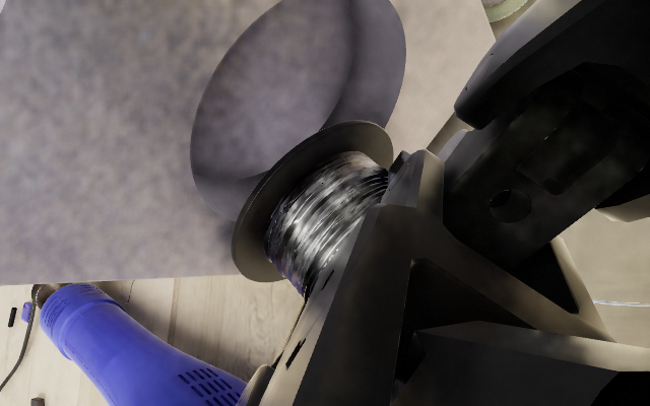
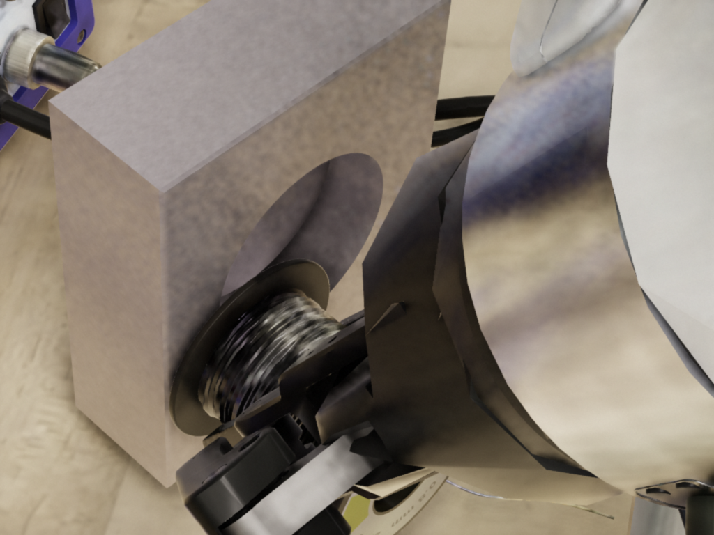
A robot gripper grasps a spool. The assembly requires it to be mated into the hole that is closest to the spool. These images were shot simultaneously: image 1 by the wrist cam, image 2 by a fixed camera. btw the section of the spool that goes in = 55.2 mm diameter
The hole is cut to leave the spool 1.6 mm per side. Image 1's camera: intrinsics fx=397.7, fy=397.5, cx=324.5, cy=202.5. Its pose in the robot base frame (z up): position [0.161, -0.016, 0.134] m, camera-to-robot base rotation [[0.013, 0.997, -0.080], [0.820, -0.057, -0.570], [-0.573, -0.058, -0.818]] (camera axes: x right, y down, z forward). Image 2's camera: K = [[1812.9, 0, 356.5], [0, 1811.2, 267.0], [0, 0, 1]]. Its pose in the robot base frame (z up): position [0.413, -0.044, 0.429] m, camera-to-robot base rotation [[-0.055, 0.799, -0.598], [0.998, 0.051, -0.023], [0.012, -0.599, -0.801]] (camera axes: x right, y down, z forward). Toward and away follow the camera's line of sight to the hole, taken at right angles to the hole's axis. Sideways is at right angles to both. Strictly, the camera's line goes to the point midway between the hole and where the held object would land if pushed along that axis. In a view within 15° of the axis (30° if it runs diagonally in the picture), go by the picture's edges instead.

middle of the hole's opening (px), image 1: [313, 123]
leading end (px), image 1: [317, 206]
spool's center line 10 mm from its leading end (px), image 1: [340, 229]
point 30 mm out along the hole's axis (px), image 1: [411, 204]
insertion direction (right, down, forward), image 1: [-0.63, -0.61, 0.48]
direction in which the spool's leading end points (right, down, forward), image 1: [-0.62, -0.61, 0.48]
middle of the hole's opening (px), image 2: [303, 250]
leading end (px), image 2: [248, 346]
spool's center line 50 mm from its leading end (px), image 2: [389, 465]
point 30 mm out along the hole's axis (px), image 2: [389, 317]
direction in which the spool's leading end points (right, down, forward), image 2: [-0.71, -0.56, 0.41]
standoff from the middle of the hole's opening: 1.3 mm
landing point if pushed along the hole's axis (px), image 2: [245, 343]
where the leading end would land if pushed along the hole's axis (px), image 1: [314, 203]
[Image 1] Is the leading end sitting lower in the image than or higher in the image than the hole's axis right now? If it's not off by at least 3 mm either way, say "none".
lower
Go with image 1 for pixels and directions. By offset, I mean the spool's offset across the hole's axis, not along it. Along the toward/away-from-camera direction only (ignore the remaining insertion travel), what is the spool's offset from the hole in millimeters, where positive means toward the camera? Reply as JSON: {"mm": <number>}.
{"mm": -25.1}
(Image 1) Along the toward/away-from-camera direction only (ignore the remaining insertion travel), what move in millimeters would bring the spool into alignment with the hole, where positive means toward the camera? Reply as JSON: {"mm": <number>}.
{"mm": 25.1}
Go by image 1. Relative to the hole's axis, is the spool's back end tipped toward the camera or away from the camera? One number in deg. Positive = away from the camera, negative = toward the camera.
0
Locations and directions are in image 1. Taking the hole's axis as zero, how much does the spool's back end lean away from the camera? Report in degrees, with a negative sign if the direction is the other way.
0
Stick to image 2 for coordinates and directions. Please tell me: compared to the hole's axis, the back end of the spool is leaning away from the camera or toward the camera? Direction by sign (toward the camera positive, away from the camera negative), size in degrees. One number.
0
